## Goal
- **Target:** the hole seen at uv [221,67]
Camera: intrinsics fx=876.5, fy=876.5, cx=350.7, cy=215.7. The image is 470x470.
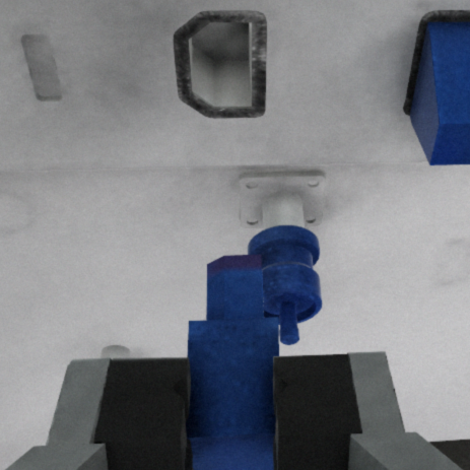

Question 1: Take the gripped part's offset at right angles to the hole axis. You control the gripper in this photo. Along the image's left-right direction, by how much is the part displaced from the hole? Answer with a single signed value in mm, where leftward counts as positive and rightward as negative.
-1.3 mm
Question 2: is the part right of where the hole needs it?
yes
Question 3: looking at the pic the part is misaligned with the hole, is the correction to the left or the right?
to the left
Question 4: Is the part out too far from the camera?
Yes
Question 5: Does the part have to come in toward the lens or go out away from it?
in
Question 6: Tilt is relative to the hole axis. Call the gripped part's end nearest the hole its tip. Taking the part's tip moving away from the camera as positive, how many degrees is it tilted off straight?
-5°
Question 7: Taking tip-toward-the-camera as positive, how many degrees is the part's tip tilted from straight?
5 degrees
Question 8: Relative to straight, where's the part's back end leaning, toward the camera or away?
It's leaning away from the camera.
